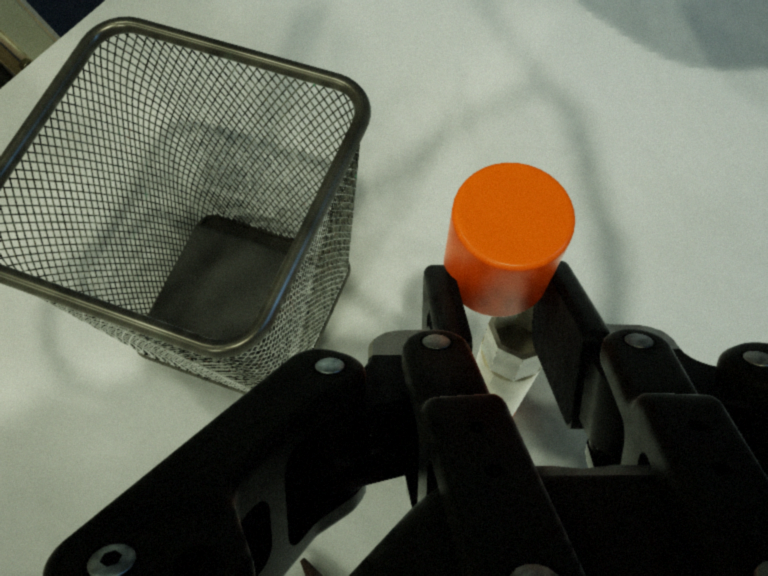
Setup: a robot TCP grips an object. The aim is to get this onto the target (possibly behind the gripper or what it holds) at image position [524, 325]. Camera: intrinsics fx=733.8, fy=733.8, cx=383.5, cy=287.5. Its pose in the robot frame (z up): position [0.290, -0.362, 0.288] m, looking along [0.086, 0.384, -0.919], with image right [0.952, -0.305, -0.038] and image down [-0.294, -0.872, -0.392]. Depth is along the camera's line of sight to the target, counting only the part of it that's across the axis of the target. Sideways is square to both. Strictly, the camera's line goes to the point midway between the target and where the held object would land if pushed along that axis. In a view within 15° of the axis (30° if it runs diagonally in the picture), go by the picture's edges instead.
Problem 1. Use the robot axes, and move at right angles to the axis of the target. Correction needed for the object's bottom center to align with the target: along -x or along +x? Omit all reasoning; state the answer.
+x
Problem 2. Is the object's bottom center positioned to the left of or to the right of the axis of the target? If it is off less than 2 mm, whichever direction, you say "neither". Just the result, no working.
left
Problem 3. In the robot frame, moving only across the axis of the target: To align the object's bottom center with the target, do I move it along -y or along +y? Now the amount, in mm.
4.3 mm -y
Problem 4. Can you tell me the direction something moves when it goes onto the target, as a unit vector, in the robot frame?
[0.00, 0.00, -1.00]
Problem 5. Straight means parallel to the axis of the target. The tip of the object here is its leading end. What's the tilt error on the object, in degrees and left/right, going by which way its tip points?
2° left
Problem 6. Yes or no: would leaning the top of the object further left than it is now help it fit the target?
yes
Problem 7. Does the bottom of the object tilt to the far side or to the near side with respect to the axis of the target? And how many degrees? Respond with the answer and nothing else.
1° to the near side
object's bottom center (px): (496,268)
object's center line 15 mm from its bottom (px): (505,239)
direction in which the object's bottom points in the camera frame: [0.01, 0.39, 0.92]
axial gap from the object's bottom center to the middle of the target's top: 35.9 mm
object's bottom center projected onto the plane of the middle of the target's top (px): (482,323)
